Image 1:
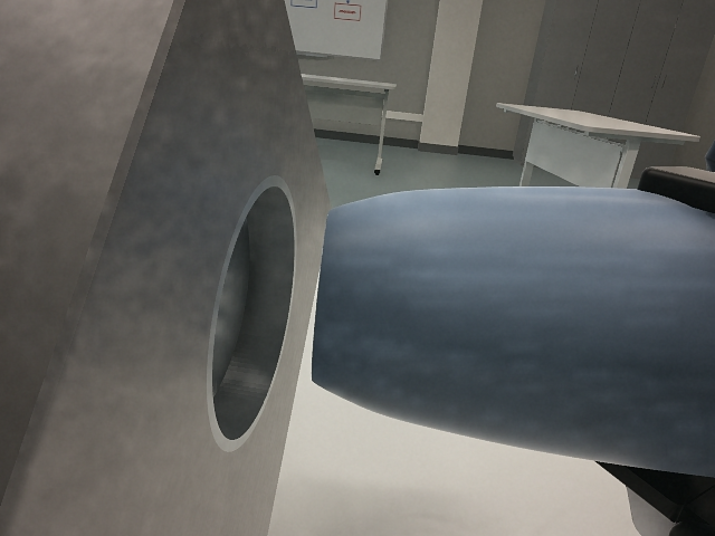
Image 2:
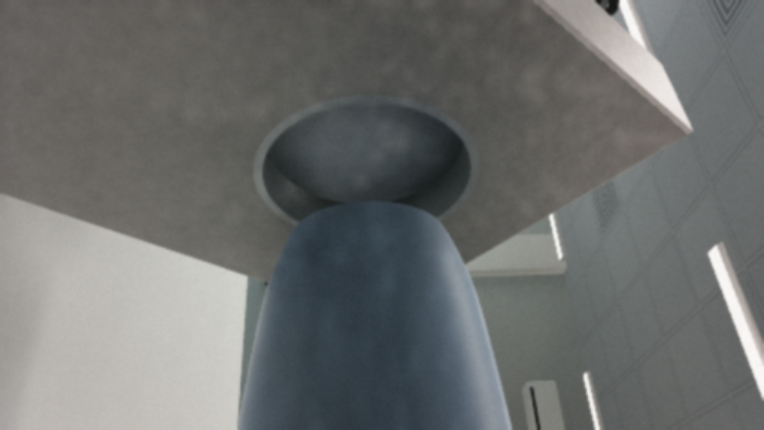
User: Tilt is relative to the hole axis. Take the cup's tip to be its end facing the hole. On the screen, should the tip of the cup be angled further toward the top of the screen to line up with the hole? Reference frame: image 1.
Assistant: Yes
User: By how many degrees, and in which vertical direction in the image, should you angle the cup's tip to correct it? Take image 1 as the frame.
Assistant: 3° up
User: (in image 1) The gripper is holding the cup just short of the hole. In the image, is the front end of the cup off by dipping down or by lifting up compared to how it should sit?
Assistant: down
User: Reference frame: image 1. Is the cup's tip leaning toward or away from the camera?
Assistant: It's leaning toward the camera.
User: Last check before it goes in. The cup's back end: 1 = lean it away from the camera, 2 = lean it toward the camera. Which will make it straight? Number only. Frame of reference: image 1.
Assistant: 2
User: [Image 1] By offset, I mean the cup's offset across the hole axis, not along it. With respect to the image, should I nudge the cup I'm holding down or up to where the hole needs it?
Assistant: down
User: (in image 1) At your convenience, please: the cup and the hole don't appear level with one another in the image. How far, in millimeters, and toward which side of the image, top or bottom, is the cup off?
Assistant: Toward the top, 6.4 mm
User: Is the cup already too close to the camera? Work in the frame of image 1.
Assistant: No
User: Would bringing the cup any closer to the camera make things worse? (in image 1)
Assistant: No
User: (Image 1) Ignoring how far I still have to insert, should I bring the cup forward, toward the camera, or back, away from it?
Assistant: I should bring it forward.
